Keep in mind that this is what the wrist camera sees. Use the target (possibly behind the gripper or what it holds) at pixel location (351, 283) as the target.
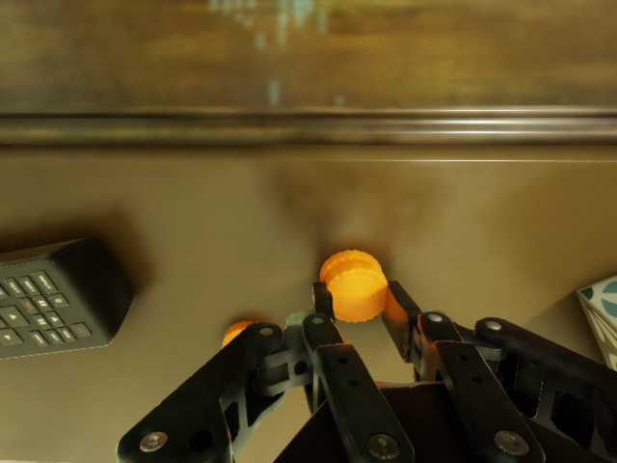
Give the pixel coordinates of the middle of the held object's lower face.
[355, 288]
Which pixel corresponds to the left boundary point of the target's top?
[319, 287]
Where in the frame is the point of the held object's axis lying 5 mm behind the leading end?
[356, 295]
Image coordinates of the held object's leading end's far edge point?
[358, 313]
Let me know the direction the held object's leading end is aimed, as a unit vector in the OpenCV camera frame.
[-0.03, -0.45, 0.89]
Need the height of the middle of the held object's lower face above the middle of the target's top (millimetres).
2 mm
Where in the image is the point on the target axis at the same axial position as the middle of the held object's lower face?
[351, 286]
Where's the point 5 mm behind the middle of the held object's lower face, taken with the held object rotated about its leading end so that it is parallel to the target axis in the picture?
[355, 295]
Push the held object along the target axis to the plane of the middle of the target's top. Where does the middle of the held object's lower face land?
[354, 286]
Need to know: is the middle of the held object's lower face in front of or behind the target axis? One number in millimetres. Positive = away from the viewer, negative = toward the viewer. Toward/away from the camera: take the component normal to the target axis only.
2
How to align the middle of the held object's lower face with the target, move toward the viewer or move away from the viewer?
toward
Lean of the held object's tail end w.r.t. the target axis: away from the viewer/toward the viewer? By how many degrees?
toward, 2°
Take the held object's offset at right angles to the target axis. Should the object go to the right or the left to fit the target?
It should go to the left.
